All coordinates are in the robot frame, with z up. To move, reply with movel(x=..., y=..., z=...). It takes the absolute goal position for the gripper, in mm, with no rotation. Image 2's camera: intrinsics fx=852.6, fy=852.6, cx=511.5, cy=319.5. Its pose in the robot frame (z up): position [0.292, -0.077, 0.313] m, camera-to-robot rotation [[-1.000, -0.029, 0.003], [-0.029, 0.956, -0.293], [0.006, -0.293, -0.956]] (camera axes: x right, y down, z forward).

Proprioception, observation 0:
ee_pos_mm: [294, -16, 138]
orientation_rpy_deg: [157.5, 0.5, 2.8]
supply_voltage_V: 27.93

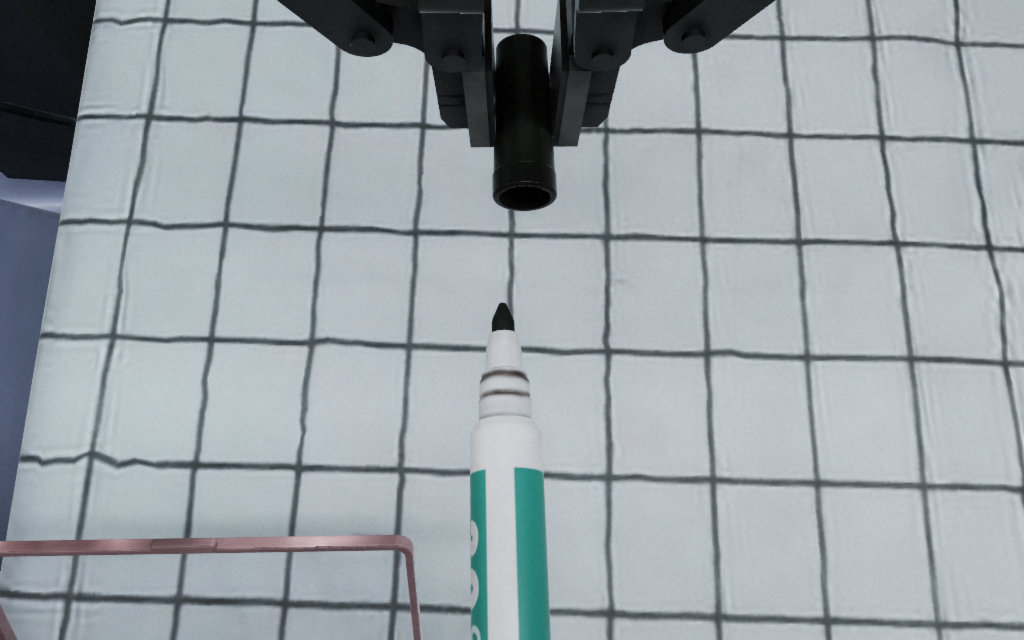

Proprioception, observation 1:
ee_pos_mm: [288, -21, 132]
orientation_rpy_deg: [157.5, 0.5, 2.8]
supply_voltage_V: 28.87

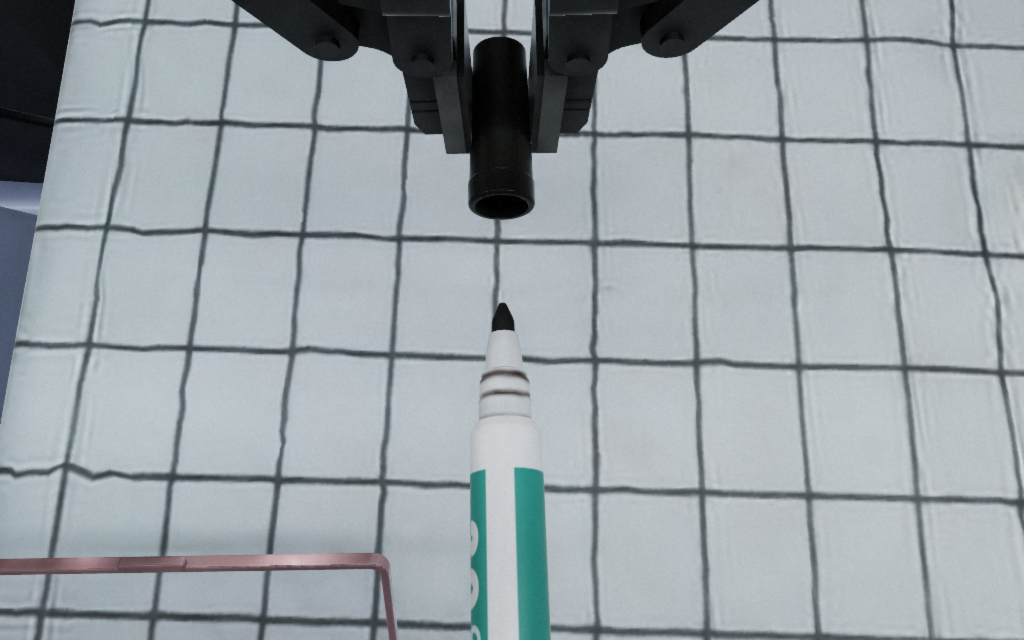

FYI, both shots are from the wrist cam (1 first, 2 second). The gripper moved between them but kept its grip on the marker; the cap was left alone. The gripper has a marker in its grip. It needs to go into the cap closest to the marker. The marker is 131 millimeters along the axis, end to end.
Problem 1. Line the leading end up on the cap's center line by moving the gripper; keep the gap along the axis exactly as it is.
movel(x=288, y=-21, z=136)

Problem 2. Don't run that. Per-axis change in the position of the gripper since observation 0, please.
[-6, -5, -6]
